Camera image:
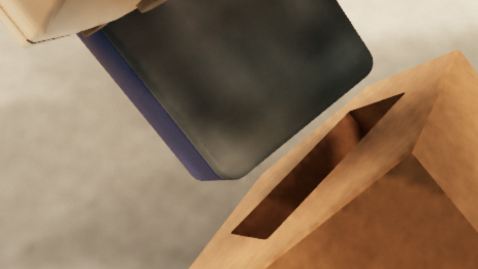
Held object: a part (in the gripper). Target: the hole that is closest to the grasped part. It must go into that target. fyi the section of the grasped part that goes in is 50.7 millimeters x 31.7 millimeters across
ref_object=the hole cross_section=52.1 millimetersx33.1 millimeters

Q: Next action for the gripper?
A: Swing the part's rear end 6° to the left, pivoting on its leading end. Move the part 0.001 m to the left and 0.003 m nearer to the camera. Then guide it straight in.

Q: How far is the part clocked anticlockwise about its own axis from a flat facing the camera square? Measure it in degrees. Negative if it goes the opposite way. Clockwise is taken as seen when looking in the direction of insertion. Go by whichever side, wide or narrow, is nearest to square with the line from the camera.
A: 21

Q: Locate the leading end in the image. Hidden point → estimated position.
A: (286, 128)

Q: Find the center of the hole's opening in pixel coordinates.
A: (314, 165)

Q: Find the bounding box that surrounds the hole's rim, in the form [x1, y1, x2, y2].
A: [229, 91, 406, 240]

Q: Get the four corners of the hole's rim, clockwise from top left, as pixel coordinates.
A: (349, 111), (406, 91), (266, 240), (229, 233)

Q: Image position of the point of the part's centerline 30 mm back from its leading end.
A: (218, 32)

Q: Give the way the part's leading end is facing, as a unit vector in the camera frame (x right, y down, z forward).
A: [0.56, 0.79, 0.26]

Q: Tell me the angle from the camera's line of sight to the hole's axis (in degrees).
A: 77°

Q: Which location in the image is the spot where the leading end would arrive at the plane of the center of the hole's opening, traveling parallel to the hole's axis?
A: (315, 161)

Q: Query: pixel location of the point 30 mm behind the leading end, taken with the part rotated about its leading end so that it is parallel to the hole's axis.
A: (208, 40)
